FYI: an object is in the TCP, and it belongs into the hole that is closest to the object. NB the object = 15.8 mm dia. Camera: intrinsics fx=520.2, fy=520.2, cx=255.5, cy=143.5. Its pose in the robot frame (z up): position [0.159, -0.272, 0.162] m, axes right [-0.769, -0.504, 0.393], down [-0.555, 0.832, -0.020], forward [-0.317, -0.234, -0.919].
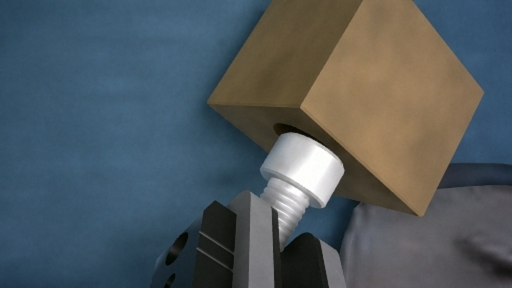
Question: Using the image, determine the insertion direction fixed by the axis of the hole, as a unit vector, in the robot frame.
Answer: [0.00, -1.00, 0.00]

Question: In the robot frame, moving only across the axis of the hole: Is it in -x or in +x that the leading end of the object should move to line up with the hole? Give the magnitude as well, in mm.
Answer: -x, 1.2 mm

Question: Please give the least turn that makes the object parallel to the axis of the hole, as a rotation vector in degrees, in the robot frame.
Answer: [1, 0, 0]

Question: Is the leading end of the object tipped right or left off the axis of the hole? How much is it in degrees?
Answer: Right, 1°

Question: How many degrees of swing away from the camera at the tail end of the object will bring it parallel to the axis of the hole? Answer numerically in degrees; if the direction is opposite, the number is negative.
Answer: 0

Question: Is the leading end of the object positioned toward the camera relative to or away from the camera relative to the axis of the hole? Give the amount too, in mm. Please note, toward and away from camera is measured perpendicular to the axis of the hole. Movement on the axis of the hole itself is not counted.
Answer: Toward, 8.9 mm

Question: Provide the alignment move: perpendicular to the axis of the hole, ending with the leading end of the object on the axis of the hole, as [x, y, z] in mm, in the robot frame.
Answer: [-1.2, 0.0, -9.2]
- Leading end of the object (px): (313, 150)
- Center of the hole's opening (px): (303, 143)
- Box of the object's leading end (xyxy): [281, 129, 346, 170]
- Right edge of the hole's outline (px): (335, 161)
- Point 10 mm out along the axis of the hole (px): (282, 179)
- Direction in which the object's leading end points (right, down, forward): [0.51, -0.83, 0.23]
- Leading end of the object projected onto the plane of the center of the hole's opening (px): (320, 139)
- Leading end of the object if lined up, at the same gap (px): (297, 153)
